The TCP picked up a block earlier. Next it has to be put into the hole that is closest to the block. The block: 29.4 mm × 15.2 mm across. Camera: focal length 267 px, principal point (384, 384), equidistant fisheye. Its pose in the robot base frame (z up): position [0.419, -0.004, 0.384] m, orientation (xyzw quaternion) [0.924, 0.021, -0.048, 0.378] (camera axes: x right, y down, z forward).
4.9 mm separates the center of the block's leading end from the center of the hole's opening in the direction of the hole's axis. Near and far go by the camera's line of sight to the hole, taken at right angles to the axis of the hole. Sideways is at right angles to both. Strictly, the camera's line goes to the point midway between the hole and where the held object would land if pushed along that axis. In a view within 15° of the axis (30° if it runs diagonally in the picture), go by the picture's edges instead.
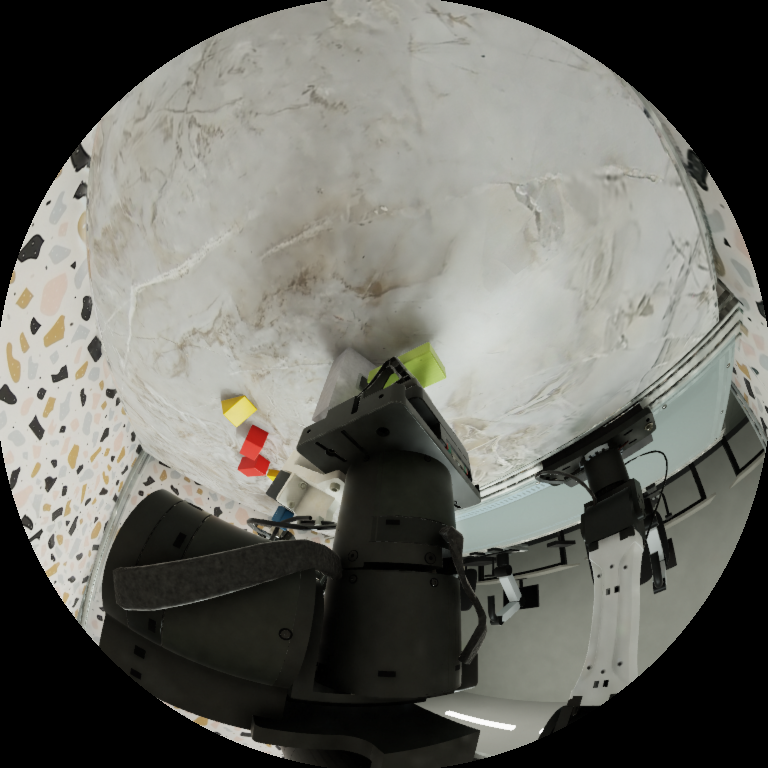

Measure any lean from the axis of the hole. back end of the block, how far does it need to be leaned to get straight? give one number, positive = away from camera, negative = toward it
-11°
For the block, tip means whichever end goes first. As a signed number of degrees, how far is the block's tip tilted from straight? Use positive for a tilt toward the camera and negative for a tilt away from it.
+11°
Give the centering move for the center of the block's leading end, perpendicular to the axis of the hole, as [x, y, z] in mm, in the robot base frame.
[-0.2, 0.1, 0.1]
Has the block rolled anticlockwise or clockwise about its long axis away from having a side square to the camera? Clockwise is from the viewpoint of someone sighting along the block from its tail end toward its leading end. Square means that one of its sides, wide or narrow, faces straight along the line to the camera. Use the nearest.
Anticlockwise
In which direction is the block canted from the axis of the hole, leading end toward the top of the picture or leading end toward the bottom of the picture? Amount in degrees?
10 degrees up
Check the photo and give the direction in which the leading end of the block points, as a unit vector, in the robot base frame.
[-0.82, -0.56, 0.07]
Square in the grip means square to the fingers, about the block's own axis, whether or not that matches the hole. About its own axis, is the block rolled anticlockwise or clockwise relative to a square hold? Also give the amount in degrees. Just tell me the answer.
0 degrees
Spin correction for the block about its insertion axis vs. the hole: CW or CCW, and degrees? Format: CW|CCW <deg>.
CCW 5
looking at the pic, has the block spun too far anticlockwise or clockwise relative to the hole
clockwise
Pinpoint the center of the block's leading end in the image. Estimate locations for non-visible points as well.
(377, 388)
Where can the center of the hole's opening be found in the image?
(373, 390)
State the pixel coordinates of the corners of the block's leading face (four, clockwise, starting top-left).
(368, 371), (387, 394), (386, 405), (366, 381)
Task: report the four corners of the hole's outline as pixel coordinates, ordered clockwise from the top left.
(361, 375), (387, 393), (385, 406), (358, 388)
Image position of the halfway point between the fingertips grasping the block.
(402, 377)
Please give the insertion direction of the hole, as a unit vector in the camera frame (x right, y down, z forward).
[-0.66, 0.48, 0.57]
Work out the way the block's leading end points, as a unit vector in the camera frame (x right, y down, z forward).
[-0.83, 0.39, 0.40]
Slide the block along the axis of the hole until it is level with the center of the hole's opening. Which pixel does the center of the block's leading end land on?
(373, 390)
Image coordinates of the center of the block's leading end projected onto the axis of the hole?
(377, 388)
